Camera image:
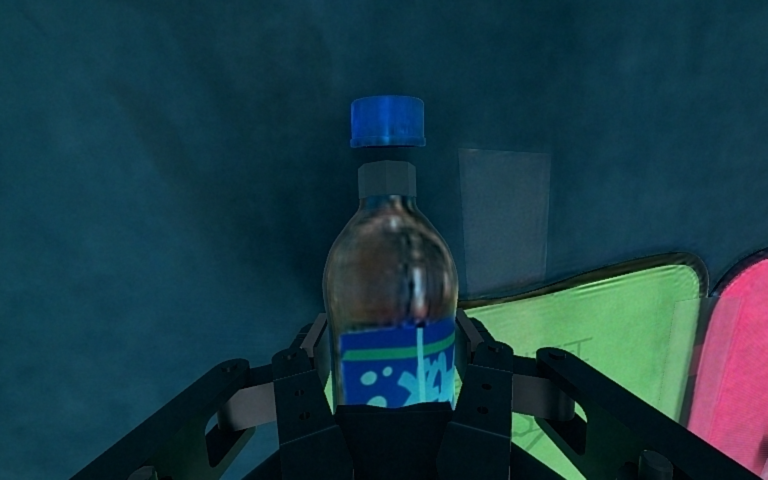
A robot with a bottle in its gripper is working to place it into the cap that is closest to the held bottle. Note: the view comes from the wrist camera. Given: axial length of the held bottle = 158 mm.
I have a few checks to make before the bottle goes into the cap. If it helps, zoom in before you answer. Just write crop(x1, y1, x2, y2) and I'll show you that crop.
crop(270, 60, 570, 360)
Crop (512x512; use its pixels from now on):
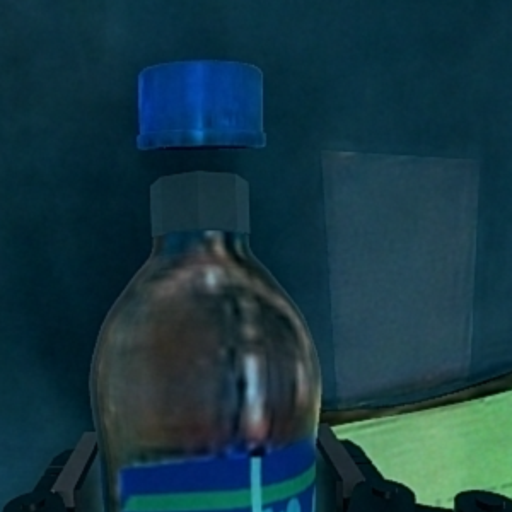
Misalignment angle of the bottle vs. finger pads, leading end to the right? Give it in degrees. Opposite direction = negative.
1
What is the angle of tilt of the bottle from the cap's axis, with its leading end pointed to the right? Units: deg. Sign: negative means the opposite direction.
-1
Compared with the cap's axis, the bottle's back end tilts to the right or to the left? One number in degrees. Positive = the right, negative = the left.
1
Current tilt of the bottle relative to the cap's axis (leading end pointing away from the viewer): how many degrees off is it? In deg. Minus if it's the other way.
15
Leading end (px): (198, 184)
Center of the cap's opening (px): (201, 147)
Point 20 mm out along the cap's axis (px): (202, 229)
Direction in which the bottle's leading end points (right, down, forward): [-0.03, -1.00, 0.00]
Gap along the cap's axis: 8.9 mm
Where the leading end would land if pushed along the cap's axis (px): (198, 148)
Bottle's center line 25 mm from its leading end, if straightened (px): (200, 276)
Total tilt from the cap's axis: 15 degrees
